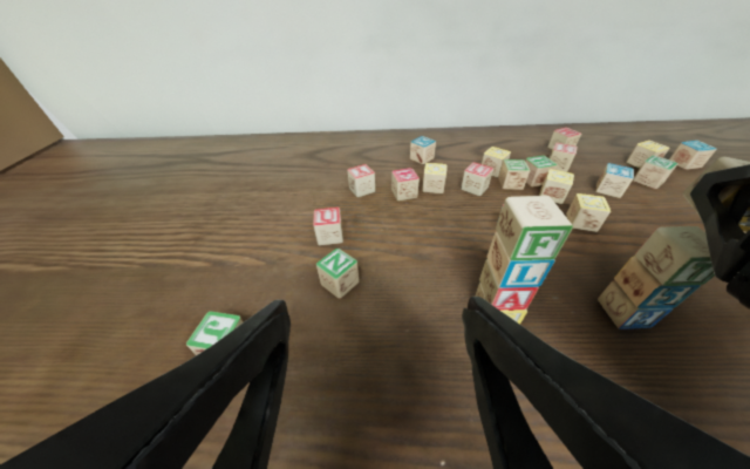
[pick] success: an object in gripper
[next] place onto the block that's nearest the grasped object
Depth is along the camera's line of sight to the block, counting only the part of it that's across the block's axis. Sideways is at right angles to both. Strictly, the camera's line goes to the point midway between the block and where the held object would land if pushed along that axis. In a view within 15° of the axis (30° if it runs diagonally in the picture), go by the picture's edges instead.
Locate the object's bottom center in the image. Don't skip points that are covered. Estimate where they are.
x=715, y=213

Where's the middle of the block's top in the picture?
x=695, y=240

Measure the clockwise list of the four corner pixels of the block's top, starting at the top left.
x=657, y=226, x=698, y=225, x=738, y=256, x=693, y=257

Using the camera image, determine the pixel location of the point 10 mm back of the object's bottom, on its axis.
x=730, y=201

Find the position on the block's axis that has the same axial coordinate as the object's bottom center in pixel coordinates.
x=718, y=218

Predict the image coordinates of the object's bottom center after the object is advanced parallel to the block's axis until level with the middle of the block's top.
x=693, y=235

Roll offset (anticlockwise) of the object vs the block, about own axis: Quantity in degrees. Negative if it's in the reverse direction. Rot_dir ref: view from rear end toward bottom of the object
-20

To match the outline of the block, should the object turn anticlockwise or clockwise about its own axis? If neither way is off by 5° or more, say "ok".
anticlockwise

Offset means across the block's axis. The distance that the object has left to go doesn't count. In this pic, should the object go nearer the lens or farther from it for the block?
Nearer

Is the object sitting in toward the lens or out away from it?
out
